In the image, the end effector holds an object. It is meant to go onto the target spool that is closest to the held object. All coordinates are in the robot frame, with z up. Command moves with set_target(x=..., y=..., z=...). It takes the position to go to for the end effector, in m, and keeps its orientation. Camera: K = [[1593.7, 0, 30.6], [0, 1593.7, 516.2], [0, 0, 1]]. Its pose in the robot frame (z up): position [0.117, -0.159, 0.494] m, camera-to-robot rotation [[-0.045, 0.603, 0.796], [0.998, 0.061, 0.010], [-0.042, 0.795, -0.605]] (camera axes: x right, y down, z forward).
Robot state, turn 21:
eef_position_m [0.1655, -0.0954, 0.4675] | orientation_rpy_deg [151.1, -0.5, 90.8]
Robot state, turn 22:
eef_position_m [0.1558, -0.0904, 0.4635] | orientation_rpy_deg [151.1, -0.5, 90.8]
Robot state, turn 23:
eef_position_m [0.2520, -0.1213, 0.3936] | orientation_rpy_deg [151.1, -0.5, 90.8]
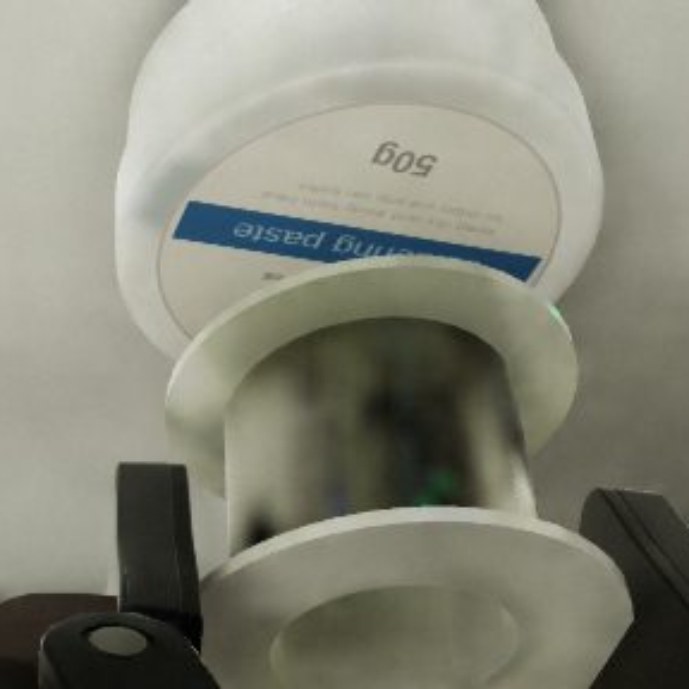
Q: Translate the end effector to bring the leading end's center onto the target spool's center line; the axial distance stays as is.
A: set_target(x=0.2593, y=-0.1186, z=0.3936)

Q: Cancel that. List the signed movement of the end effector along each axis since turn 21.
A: [0.0865, -0.0259, -0.0739]

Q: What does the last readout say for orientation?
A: [151.1, -0.5, 90.8]
